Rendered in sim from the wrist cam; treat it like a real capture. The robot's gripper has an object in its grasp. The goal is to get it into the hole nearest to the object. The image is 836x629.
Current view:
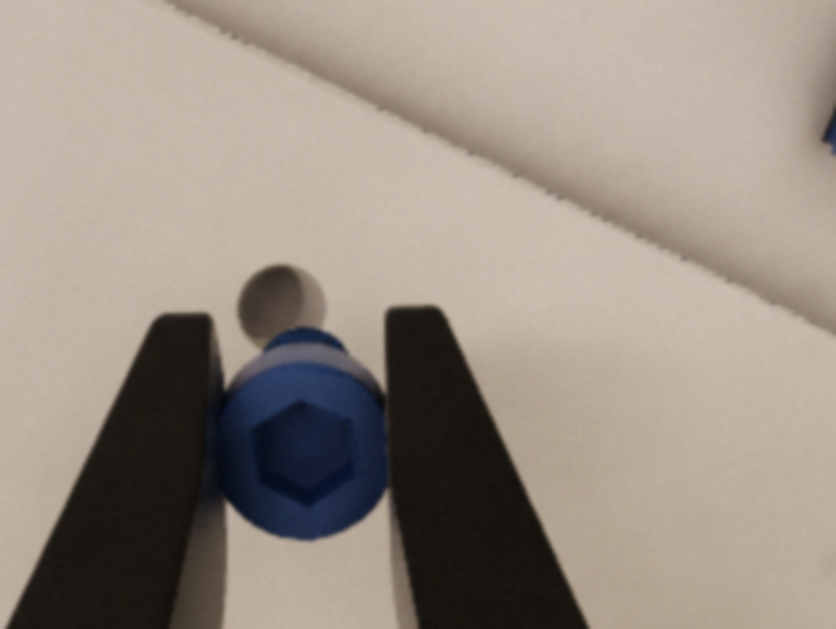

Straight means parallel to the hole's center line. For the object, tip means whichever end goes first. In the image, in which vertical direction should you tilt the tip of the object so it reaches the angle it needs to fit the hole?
Down
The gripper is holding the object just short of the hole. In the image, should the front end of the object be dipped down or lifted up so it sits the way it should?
down
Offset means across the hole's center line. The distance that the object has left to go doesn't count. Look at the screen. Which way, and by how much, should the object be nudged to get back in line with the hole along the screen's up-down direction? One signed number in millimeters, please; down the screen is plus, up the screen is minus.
-2 mm
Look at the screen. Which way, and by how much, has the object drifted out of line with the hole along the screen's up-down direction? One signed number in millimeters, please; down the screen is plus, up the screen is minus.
+2 mm
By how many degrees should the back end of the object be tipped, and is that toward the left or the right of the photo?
9°, toward the right.
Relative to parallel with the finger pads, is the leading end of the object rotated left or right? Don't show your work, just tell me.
Left
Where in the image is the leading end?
(305, 374)
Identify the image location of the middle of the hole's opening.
(281, 309)
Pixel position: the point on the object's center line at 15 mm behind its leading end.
(304, 413)
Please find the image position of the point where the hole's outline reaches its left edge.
(237, 309)
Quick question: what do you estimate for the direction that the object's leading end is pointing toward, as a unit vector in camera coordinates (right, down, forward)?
[-0.01, -0.21, 0.98]
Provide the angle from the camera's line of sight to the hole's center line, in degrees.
10
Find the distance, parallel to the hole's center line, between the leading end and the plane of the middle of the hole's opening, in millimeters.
Hard to tell when looking along the axis: about 21 to 42 mm. A look from the side would help.
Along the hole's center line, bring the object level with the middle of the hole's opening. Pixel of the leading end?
(249, 332)
